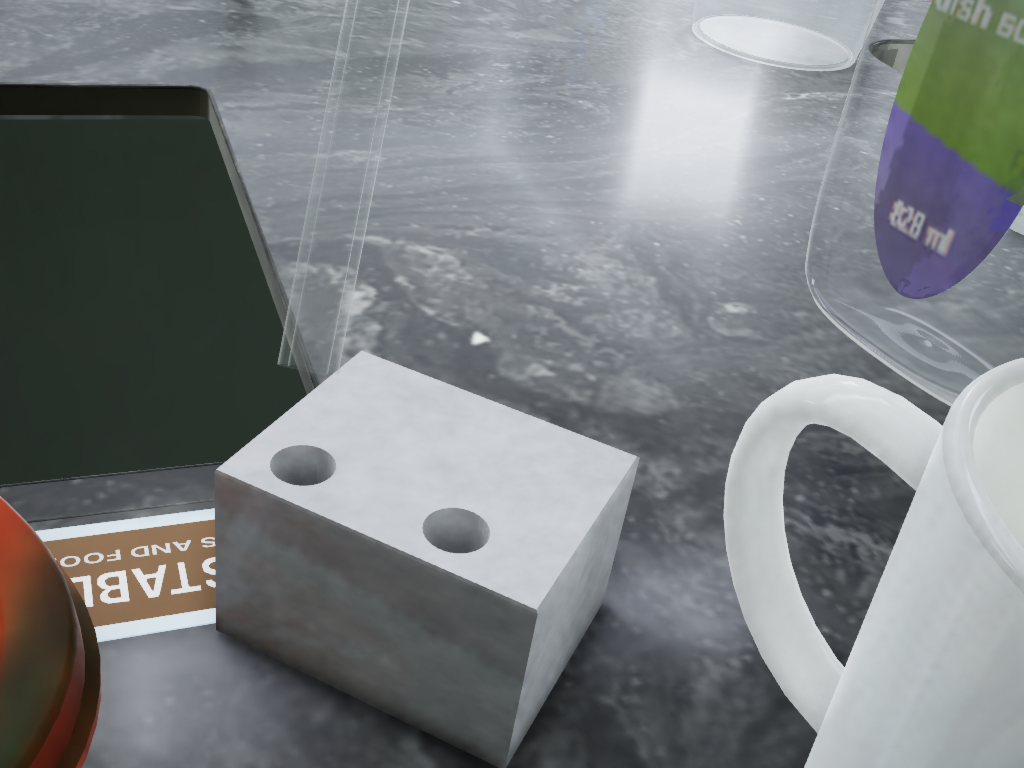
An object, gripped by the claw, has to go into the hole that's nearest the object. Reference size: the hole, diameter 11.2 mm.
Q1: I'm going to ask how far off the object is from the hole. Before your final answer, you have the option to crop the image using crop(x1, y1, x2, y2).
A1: crop(50, 180, 450, 580)
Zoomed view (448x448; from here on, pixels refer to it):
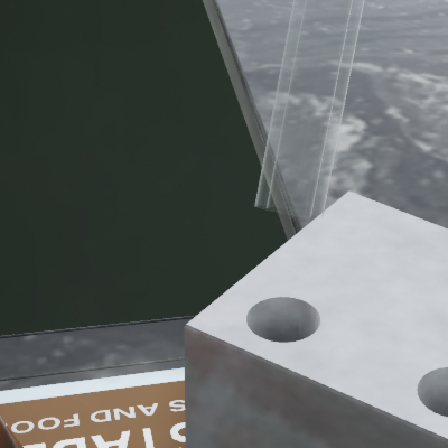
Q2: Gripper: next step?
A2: Tilt the object's upper end 8° left and 29° toward the camera, pivoting on its leading end. Then guide it straight in.
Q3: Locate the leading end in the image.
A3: (288, 212)
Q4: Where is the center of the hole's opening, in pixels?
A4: (283, 319)
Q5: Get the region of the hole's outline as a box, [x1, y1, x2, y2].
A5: [246, 296, 320, 342]
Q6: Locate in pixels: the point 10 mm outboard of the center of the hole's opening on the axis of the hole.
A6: (286, 266)
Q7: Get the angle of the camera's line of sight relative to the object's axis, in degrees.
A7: 86
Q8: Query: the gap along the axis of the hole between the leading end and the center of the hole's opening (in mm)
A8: 19.6
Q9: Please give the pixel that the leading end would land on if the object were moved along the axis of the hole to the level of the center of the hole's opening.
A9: (283, 318)
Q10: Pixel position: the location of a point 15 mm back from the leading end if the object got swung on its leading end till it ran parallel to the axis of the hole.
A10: (292, 122)
